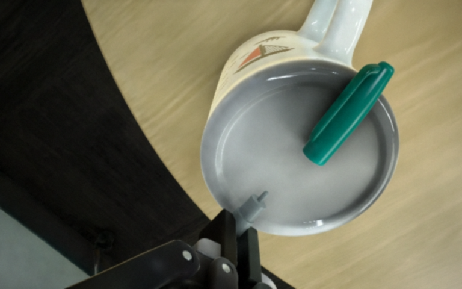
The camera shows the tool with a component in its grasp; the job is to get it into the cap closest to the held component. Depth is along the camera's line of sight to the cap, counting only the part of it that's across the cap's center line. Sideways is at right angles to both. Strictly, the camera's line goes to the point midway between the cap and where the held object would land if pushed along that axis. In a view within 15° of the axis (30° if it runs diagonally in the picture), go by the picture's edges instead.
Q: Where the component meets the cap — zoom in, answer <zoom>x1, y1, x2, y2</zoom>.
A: <zoom>210, 120, 350, 260</zoom>
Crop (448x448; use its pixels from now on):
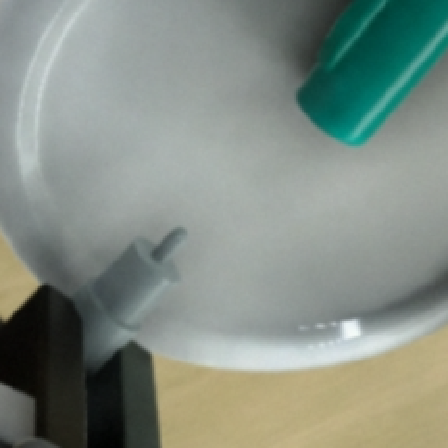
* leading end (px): (185, 229)
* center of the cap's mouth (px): (329, 118)
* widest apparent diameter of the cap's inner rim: 76 px
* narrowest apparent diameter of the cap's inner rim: 24 px
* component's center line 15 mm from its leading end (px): (121, 296)
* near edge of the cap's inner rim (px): (321, 128)
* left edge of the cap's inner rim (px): (299, 95)
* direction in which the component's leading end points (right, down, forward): [0.63, -0.73, -0.26]
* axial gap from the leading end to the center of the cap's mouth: 26.6 mm
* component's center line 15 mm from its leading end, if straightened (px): (132, 295)
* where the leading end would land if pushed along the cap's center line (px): (288, 99)
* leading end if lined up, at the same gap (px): (225, 244)
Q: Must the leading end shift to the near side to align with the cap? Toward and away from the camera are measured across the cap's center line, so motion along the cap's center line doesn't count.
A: no
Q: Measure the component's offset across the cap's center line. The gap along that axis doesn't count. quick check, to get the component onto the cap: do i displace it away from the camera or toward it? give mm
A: away from the camera, 4.5 mm
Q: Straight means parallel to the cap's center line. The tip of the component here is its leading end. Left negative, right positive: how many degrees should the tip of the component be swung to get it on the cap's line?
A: -4°
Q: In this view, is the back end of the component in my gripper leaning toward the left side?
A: Yes
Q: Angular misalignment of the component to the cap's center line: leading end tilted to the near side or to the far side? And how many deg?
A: 11 deg to the far side
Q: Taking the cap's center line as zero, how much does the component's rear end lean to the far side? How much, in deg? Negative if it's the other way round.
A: -11
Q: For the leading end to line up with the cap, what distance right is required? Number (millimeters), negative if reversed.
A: +6.1
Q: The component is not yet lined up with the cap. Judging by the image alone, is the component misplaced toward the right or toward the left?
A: Toward the left
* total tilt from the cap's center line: 11 deg
